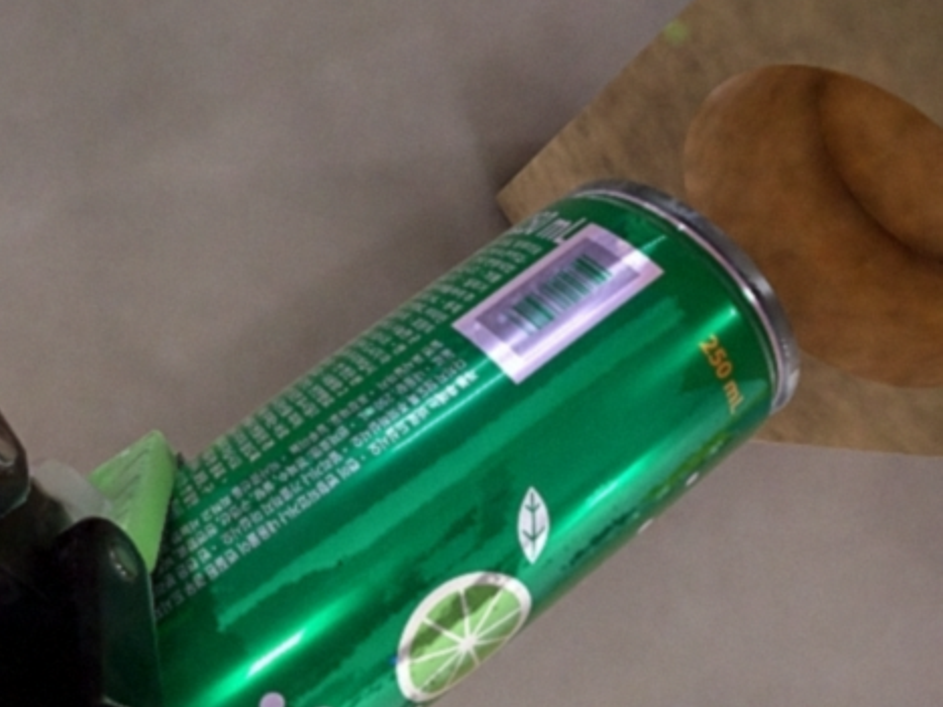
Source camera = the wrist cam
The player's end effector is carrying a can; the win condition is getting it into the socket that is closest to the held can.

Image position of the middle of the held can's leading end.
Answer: (662, 301)
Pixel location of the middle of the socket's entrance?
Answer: (821, 234)
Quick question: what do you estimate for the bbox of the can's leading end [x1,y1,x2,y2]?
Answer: [556, 176, 801, 417]
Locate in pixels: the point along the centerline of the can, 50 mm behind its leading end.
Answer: (442, 471)
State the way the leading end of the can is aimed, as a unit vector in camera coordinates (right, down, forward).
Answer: [0.80, -0.58, 0.13]
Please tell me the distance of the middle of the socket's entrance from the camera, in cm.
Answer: 14.0 cm
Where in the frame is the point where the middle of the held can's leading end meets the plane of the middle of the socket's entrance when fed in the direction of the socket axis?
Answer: (741, 251)
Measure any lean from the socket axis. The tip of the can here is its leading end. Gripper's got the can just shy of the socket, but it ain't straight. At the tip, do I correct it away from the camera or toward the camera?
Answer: Toward
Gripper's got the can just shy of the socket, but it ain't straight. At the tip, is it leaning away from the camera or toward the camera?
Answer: Away
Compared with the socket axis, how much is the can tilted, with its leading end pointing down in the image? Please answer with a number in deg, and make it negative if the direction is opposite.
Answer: -5
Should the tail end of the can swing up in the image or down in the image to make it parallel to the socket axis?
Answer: up
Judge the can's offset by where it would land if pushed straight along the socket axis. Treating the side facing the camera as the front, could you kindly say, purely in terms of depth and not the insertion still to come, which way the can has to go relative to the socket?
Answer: Toward the front
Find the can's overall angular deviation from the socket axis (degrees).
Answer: 7°
